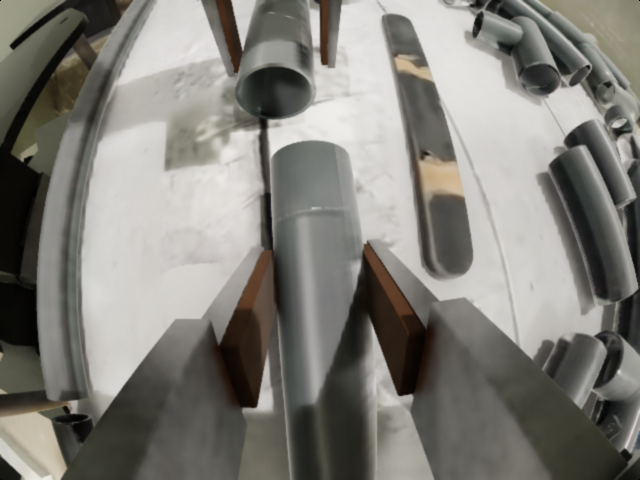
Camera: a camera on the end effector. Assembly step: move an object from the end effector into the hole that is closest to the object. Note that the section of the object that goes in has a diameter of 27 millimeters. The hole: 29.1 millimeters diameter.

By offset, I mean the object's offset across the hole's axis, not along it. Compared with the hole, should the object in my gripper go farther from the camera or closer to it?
It should go farther from the camera.

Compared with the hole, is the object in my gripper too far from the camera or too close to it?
It's too close to the camera.

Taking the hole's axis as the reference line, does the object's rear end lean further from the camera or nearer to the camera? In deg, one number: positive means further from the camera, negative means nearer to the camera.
0.7

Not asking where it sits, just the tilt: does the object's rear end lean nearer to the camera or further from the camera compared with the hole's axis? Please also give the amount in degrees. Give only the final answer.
0.7° further

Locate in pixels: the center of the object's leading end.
(310, 163)

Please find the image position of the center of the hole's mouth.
(275, 93)

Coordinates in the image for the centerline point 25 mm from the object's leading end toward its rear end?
(314, 234)

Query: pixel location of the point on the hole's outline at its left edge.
(239, 95)

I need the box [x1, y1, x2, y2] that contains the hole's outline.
[239, 65, 311, 116]

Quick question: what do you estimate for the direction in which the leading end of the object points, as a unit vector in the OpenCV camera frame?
[-0.07, -0.97, 0.25]

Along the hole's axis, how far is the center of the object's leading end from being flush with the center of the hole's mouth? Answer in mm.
35 mm

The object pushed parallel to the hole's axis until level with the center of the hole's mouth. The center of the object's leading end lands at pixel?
(306, 90)

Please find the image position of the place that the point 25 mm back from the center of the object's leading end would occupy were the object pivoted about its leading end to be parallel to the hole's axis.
(314, 234)

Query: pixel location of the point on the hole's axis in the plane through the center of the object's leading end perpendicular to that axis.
(273, 165)

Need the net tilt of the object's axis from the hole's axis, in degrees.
0.9
